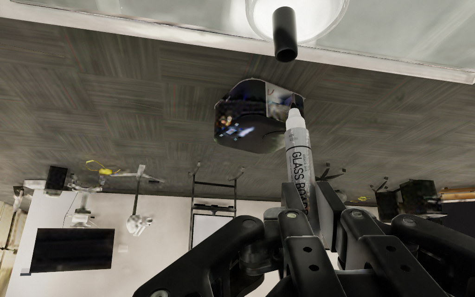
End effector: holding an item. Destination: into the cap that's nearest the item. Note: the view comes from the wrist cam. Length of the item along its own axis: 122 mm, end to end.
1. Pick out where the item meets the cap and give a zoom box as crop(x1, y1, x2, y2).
crop(230, 40, 350, 160)
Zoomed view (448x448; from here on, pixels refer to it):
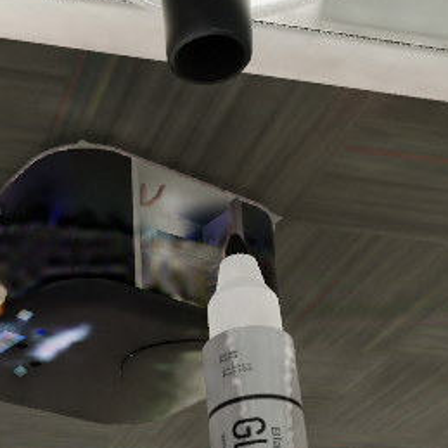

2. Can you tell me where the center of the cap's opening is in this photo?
(209, 58)

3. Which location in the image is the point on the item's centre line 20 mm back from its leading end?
(245, 328)

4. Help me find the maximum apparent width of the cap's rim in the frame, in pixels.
72 px

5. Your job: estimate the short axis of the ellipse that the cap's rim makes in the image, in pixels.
46 px

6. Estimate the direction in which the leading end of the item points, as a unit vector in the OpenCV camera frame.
[-0.01, -0.89, 0.46]

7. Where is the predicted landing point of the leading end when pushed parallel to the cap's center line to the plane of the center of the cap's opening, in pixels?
(223, 82)

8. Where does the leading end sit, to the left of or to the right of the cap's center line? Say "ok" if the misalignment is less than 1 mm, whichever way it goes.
right

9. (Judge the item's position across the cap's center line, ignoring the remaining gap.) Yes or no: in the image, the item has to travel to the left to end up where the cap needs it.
Yes

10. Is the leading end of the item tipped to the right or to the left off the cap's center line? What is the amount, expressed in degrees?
left, 2°

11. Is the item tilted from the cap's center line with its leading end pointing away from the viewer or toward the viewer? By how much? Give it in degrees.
away, 5°

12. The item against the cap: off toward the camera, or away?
away

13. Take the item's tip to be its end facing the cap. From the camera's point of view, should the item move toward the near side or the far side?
Toward the near side.
